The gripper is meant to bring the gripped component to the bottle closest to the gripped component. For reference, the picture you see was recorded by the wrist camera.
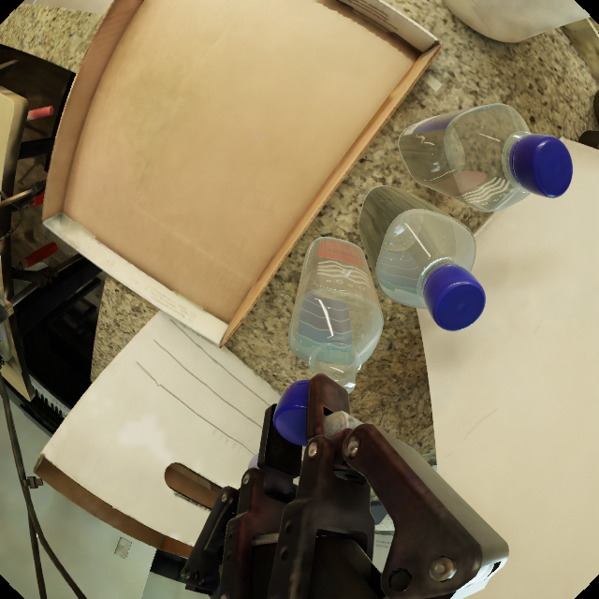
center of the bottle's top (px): (335, 385)
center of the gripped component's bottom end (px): (310, 400)
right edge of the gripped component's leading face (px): (337, 403)
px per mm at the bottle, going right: 1.7
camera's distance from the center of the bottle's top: 16.4 cm
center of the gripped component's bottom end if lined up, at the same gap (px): (335, 404)
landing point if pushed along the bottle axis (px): (312, 380)

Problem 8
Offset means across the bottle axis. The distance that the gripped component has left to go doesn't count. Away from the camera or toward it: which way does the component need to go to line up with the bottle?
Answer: away

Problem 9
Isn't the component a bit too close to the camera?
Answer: Yes

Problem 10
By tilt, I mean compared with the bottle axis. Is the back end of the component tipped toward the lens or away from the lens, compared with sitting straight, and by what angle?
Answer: Toward the lens, 10°

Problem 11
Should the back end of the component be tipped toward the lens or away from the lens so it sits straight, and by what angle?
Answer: Away from the lens, 10°

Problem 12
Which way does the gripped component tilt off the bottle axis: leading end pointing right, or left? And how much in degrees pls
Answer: right, 7 deg
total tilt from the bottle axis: 12 deg
